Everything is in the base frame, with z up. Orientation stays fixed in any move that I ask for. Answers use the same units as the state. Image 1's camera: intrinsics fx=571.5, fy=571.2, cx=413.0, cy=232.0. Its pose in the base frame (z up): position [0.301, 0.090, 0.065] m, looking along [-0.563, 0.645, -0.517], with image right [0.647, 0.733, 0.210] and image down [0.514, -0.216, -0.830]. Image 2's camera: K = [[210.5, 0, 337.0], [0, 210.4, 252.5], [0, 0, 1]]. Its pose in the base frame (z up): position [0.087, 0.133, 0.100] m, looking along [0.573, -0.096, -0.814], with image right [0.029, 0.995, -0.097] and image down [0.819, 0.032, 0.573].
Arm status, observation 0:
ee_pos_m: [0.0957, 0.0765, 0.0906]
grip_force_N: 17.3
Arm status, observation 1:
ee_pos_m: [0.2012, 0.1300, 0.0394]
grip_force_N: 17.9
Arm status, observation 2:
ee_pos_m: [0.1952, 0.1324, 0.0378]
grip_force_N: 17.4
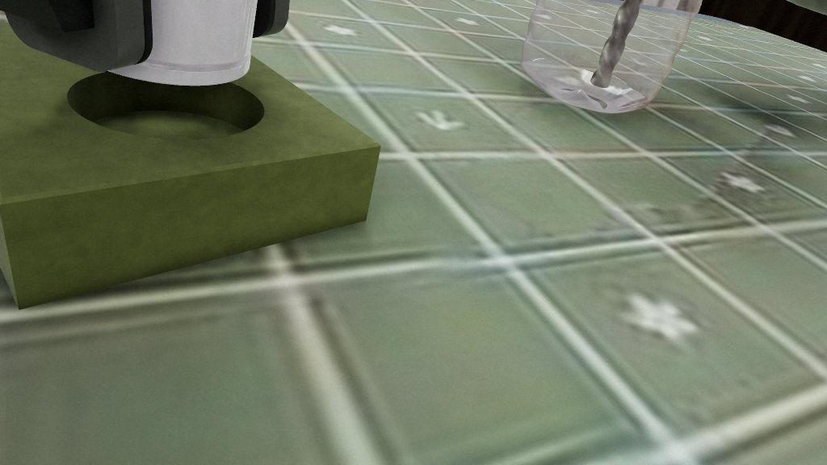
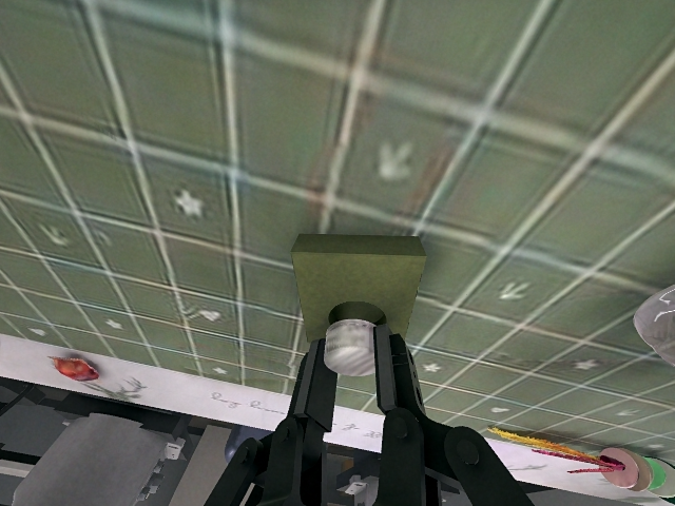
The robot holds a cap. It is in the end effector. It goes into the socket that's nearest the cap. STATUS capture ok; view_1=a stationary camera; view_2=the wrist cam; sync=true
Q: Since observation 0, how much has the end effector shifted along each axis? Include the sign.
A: [0.0995, 0.0559, -0.0528]

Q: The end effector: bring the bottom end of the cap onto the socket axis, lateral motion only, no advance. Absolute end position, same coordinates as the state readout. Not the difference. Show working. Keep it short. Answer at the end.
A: Now at [0.1952, 0.1324, 0.0378]
Move by [0.0001, 0.0016, 0.0000]
x: 0.1952 + 0.0001 = 0.1953
y: 0.1324 + 0.0016 = 0.1340
z: 0.0378 + 0.0000 = 0.0378
Answer: [0.1953, 0.1340, 0.0378]
